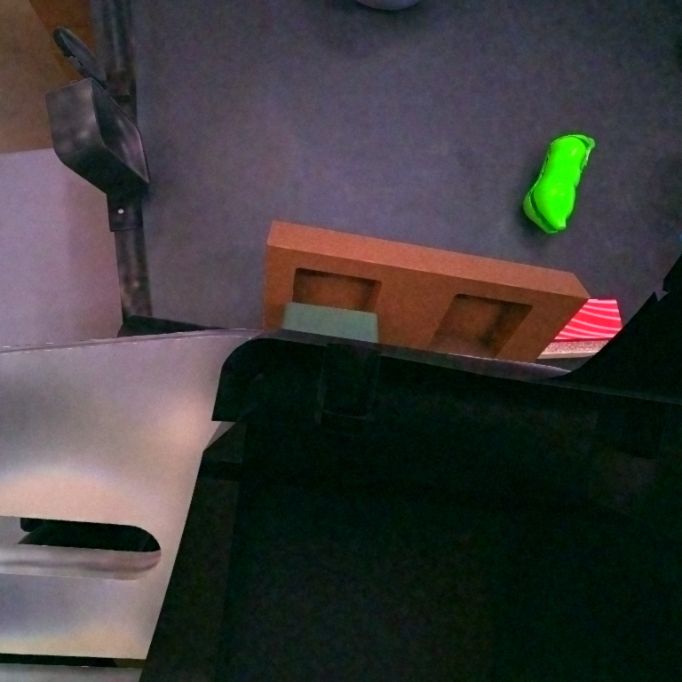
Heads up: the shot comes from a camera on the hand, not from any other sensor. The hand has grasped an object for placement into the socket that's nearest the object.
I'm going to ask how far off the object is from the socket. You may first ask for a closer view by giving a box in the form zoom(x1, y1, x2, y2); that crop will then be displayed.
zoom(250, 240, 430, 420)
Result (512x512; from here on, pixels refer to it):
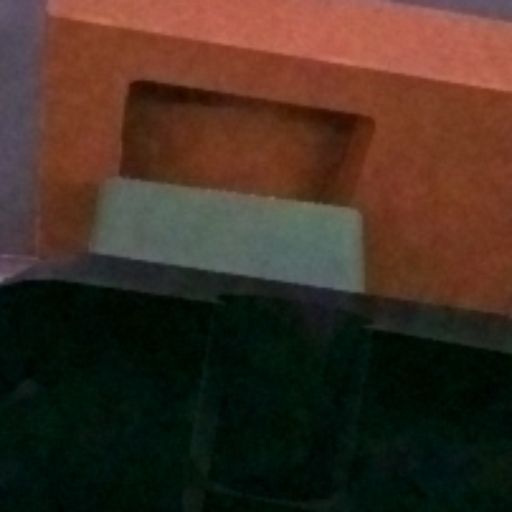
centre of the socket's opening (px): (234, 193)
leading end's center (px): (218, 272)
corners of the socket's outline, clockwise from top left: (127, 77), (379, 117), (321, 288), (106, 258)
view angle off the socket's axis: 41 degrees
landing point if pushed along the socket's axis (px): (222, 201)

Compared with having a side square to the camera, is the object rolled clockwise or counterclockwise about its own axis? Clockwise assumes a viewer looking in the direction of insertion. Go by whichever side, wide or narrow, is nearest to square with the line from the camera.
clockwise

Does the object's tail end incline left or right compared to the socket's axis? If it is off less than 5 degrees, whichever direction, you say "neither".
neither

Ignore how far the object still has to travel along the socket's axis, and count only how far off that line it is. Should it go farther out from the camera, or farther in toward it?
Farther in toward the camera, 1.9 mm.

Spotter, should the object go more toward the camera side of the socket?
Yes

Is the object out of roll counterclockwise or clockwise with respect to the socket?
counterclockwise

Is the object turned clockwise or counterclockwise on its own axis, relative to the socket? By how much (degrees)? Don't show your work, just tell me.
counterclockwise, 2 degrees

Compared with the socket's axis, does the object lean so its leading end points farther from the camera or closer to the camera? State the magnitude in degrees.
closer, 6 degrees

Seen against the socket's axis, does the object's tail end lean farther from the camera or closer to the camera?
farther
